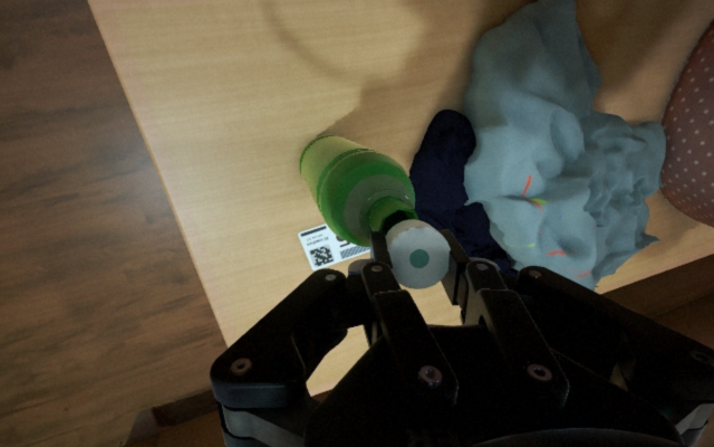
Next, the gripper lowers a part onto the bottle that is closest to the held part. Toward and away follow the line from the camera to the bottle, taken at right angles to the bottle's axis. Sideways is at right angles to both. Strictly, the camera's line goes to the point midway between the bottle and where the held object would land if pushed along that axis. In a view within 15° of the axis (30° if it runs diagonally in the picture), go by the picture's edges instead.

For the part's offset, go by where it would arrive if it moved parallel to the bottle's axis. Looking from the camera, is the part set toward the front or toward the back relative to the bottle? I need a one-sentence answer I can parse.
It is set toward the back.

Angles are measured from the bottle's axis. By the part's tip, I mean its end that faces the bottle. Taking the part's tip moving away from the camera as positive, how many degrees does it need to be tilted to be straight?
-17°

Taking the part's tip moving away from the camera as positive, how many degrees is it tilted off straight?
17°

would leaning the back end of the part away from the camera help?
yes

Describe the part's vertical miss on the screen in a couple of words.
Too far down

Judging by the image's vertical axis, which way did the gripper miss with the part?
Down

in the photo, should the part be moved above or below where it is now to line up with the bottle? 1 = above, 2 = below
1
